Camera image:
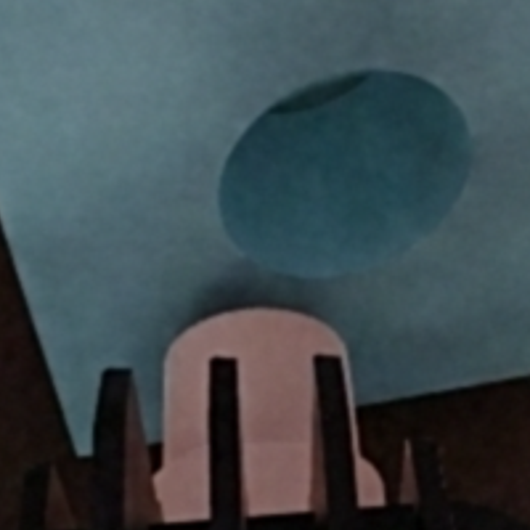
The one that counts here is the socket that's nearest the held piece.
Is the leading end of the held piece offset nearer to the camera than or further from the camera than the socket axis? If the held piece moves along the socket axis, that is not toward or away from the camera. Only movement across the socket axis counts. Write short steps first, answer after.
Leading end at (255, 357), socket at (345, 183)
Gap along the axis ≈ 8.9 mm
Pushed straight in, it lands at (244, 307)
Its miss has a component of 89.9 px further from the camera
Scale that way ≈ 5.46 px/mm
Offset = 89.9 / 5.46 = 16.5 mm
Final answer: further
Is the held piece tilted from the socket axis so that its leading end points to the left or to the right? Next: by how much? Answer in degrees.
right, 9°
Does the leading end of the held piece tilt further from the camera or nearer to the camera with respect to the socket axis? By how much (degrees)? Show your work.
Leading end at (255, 357)
10 mm back along its center line: (259, 423)
If it were straight, that would be at (268, 417)
The difference has a component of 4.6 px further from the camera
At about 4.55 px/mm, that's 4.6 / 4.55 = 1.0 mm
Its rear end leans asin(1.0 / 10) = 6° that way, so its leading end points nearer to the camera
Final answer: nearer, 6°
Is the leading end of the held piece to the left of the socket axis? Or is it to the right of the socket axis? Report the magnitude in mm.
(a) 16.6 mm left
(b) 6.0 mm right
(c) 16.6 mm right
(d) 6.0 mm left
a
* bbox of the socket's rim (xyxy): [218, 70, 471, 277]
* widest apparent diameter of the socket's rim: 264 px
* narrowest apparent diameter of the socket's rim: 193 px
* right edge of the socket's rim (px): (472, 145)
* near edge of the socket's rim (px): (325, 77)
